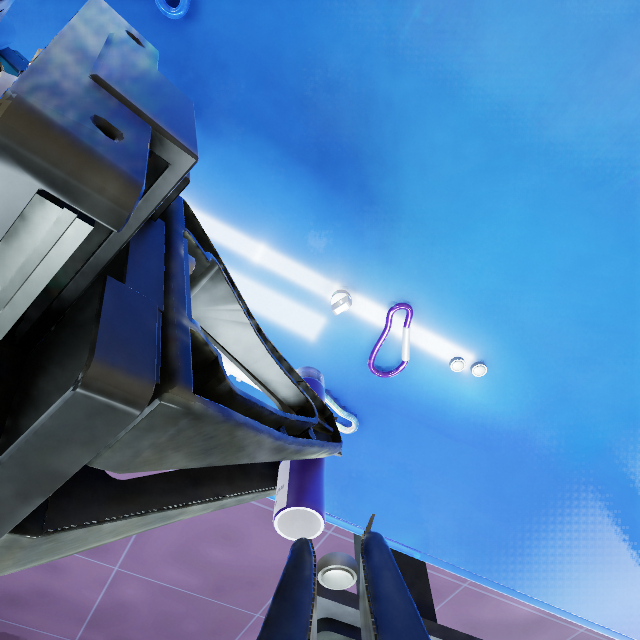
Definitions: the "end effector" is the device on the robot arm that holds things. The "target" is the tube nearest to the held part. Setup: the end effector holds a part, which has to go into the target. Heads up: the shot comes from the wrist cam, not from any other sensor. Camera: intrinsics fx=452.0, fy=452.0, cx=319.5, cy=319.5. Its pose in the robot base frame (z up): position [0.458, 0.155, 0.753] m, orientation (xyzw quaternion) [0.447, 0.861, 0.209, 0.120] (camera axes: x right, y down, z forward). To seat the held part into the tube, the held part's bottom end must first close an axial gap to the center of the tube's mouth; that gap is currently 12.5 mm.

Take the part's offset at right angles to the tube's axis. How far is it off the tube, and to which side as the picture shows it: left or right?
8.9 mm to the right
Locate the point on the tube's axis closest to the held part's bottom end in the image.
(295,573)
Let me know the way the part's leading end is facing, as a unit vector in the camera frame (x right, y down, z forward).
[0.02, -0.46, 0.89]
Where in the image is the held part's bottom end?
(337,564)
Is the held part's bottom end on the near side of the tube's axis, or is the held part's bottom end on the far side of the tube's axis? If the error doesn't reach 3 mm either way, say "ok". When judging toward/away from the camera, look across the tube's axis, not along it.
near side
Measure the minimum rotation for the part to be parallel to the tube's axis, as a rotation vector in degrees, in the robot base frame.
[-1, 0, 0]
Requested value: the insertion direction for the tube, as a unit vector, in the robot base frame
[0.00, 0.00, -1.00]
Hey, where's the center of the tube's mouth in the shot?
(299,524)
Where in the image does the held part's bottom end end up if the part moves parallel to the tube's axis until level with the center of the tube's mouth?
(336,515)
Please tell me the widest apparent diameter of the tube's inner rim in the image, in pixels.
44 px
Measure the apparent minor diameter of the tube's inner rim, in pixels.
29 px
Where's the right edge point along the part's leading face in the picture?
(357,565)
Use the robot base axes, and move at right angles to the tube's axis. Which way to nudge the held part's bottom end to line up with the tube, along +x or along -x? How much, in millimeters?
+x, 8.0 mm
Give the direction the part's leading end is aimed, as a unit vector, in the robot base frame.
[0.01, 0.01, -1.00]
